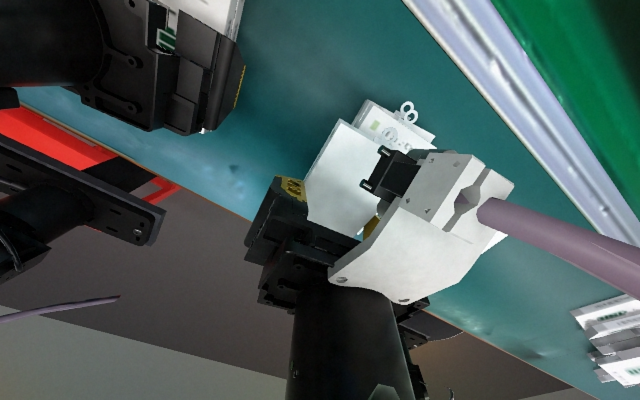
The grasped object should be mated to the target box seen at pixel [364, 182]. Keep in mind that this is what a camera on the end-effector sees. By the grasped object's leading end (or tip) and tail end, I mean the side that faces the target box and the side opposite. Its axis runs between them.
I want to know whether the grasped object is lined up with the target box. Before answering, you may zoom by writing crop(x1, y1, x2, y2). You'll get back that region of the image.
crop(170, 30, 540, 400)
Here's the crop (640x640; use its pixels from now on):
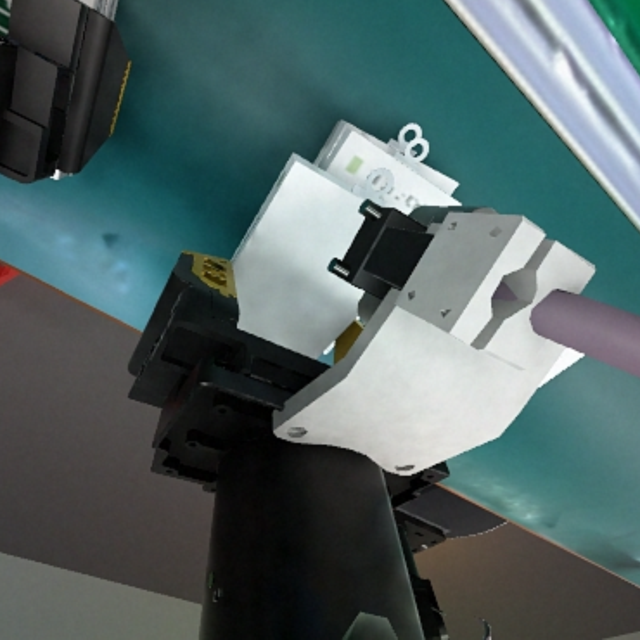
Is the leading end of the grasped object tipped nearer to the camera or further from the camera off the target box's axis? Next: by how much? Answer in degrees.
nearer, 5°
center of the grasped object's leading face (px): (289, 289)
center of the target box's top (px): (337, 264)
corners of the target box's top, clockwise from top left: (352, 128), (464, 204), (326, 355), (233, 312)
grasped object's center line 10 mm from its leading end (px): (290, 299)
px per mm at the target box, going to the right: 1.6
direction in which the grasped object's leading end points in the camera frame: [0.00, -0.61, 0.79]
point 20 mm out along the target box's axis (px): (343, 280)
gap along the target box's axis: 21 mm
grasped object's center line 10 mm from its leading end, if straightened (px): (290, 298)
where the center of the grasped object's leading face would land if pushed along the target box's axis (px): (287, 271)
